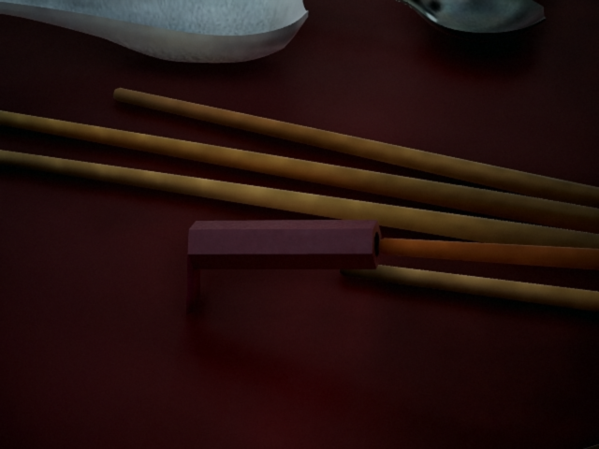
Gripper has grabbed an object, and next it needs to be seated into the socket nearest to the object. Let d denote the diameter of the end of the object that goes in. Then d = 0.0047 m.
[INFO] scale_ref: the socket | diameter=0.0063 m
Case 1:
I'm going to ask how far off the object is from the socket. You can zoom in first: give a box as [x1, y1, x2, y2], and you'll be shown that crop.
[360, 170, 500, 310]
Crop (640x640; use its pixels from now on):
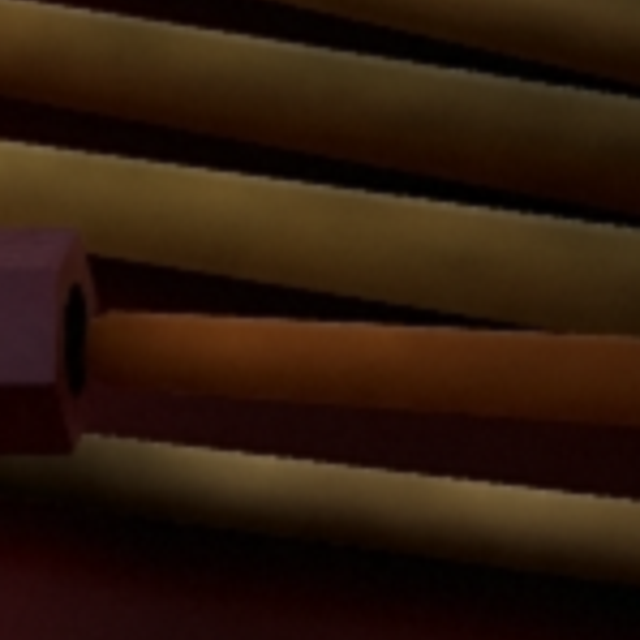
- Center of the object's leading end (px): [89, 348]
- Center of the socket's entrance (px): [76, 340]
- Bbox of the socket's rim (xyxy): [64, 281, 87, 398]
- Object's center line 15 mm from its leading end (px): [359, 365]
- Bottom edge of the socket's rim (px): [76, 399]
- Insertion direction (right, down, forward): [-0.97, 0.01, 0.25]
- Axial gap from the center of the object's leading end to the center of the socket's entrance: 0.7 mm
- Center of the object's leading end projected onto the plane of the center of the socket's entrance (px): [77, 348]
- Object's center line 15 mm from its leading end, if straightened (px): [361, 347]
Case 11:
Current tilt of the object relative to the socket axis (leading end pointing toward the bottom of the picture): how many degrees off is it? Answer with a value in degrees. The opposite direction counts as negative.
-4
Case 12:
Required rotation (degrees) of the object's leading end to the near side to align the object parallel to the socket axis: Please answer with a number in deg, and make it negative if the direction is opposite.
2
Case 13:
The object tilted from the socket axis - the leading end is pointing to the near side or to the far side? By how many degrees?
Far side, 2°
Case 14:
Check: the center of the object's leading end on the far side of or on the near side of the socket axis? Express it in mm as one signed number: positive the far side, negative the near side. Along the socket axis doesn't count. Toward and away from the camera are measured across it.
0.4
